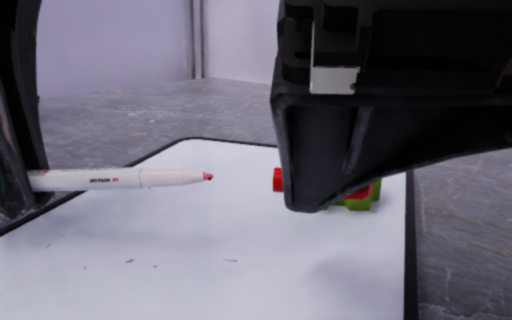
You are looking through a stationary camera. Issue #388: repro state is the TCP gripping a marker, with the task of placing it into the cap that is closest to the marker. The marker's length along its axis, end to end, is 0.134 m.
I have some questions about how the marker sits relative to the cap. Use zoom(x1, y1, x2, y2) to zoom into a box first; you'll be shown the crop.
zoom(130, 90, 290, 250)
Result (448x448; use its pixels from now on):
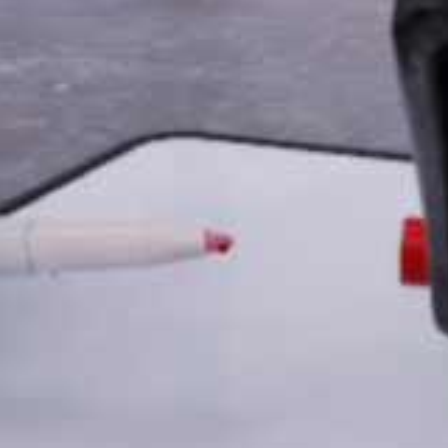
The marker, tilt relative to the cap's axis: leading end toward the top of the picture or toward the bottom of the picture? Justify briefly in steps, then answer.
Leading end at (233, 242)
30 mm back along its center line: (54, 247)
If it were straight, that would be at (53, 233)
The difference has a component of 13.6 px toward the bottom of the picture
At about 6.13 px/mm, that's 13.6 / 6.13 = 2.2 mm
Its rear end leans asin(2.2 / 30) = 4° that way, so its leading end points toward the top of the picture
Answer: Up
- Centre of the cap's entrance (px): (403, 251)
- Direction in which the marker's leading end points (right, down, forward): [0.99, -0.03, -0.15]
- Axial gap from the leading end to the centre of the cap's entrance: 27.8 mm
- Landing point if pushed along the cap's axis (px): (406, 251)
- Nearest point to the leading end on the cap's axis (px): (225, 242)
